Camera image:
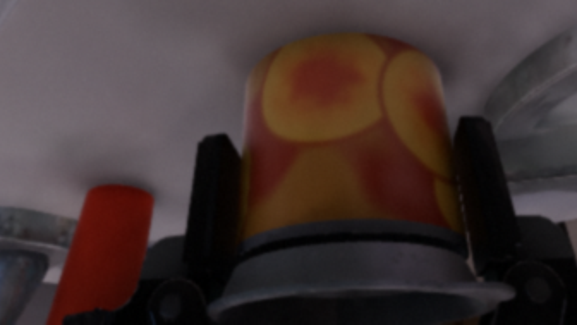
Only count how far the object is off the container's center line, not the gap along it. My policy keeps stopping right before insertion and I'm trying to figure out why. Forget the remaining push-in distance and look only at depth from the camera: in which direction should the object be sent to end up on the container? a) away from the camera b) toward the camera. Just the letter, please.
a
